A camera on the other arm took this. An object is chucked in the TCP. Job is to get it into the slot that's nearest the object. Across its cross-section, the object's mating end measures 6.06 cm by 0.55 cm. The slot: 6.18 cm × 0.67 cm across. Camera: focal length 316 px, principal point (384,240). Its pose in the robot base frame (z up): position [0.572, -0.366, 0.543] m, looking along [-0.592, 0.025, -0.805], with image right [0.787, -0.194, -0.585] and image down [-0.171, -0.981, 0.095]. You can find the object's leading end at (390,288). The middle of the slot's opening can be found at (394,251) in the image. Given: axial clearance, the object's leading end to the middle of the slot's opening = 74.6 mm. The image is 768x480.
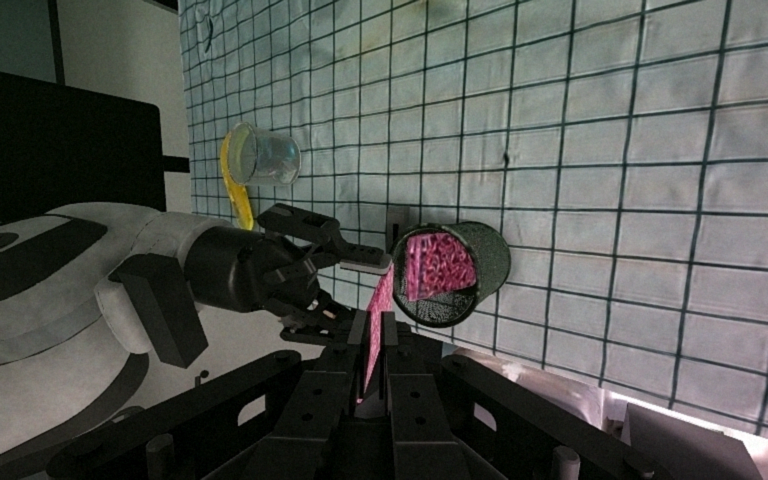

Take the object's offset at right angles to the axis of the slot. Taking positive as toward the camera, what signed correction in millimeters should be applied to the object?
+12 mm
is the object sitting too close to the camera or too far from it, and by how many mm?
too far from the camera, 12 mm
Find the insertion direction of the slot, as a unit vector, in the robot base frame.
[-0.49, 0.26, -0.83]
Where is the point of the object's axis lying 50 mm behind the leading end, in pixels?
(374,329)
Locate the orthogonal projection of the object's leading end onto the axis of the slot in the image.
(393,276)
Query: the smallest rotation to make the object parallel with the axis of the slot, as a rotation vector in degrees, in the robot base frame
[-8, 15, 9]
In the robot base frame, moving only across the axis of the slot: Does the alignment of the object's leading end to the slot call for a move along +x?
yes
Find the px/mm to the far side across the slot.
0.9
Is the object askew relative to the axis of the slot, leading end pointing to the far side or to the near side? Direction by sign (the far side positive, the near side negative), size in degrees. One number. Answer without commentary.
-15
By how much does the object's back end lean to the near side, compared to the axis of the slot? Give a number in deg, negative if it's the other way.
-15
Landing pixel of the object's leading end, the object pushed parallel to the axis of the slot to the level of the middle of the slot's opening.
(392,261)
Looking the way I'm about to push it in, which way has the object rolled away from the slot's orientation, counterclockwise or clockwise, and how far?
Clockwise, 3°.
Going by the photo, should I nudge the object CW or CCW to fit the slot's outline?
Nudge it 3° CCW.
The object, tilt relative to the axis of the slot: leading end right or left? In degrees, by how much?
right, 11°
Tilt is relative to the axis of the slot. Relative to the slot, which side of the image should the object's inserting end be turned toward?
Left
